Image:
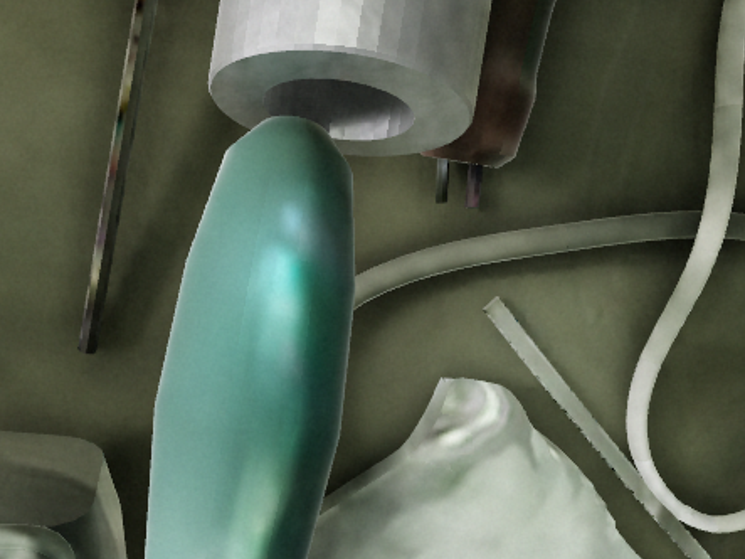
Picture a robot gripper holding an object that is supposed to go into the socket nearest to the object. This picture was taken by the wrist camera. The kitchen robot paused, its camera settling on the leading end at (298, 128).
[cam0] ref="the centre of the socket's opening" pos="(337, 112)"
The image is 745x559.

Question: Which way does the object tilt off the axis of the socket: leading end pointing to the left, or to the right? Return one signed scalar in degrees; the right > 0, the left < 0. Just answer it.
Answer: 1
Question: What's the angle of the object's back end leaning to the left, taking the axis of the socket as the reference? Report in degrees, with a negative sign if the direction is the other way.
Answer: 1
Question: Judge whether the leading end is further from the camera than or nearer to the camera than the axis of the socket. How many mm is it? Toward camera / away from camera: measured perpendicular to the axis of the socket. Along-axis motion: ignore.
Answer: Further, 5.8 mm
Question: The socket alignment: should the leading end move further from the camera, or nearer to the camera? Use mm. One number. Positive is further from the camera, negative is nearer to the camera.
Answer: -5.8
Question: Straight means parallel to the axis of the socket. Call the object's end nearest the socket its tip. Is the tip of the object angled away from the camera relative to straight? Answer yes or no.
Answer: yes
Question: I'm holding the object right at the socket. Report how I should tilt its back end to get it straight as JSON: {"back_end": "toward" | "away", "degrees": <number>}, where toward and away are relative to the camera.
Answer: {"back_end": "away", "degrees": 10}
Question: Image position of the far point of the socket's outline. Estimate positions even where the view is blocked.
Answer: (331, 138)
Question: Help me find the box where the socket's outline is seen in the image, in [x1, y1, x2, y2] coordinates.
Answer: [262, 78, 413, 140]
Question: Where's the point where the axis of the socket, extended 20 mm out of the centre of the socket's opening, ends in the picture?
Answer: (318, 238)
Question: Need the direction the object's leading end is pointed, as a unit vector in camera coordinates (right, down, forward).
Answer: [0.18, -0.97, 0.16]
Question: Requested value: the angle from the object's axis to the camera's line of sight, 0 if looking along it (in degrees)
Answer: 61 degrees
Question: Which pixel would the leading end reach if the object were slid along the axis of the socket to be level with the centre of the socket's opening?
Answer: (299, 120)
